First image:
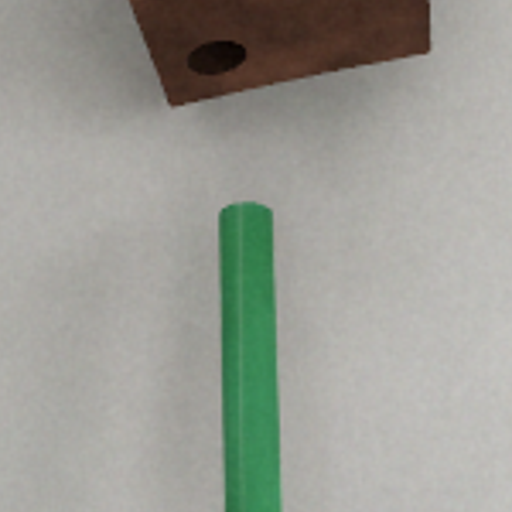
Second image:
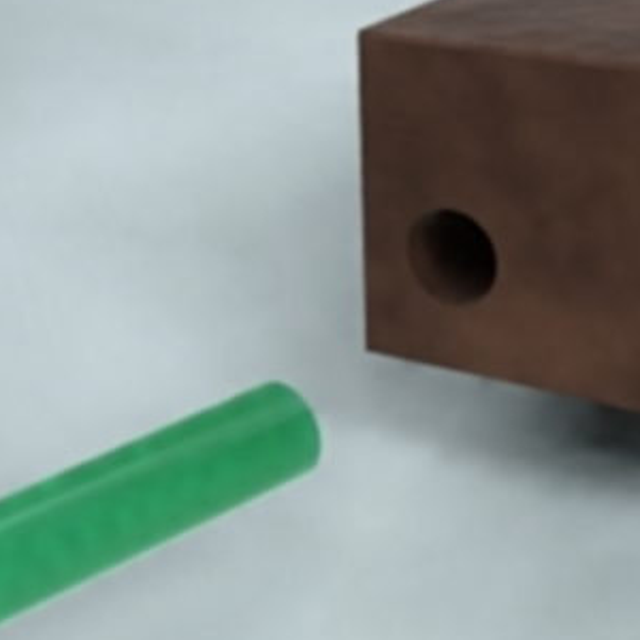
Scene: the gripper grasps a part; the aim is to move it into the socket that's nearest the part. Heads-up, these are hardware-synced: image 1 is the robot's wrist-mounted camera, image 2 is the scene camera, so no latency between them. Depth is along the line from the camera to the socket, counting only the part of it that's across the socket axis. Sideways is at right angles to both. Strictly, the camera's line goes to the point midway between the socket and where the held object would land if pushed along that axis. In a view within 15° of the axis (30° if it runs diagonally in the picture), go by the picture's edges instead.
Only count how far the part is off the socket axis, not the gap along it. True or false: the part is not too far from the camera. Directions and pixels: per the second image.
False
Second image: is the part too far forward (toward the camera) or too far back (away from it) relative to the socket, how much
too far back, 4.7 mm
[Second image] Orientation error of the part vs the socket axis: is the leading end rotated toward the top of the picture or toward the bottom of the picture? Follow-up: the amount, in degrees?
6° down
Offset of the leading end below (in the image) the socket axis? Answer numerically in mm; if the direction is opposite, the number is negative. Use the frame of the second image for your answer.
+4.5
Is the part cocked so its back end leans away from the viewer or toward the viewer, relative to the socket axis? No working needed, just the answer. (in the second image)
Away
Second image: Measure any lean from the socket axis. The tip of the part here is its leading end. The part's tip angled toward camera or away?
toward
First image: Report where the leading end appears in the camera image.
(245,215)
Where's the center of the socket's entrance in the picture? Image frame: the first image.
(216,58)
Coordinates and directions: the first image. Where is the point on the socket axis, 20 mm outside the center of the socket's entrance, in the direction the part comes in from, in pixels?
(241,168)
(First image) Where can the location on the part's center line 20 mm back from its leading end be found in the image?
(249,340)
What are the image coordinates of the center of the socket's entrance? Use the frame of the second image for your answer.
(451,257)
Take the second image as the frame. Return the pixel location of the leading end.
(283,429)
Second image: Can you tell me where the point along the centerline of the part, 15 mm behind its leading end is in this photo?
(140,496)
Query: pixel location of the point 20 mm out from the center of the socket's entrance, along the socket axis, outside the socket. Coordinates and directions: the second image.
(321,335)
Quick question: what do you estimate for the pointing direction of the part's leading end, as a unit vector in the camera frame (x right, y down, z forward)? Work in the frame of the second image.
[0.68, -0.23, 0.70]
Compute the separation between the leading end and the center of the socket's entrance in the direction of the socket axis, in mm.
24.1
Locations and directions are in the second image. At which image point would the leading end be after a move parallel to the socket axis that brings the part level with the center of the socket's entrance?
(441,326)
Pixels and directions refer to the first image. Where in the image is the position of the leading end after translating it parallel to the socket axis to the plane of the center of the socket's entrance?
(217,83)
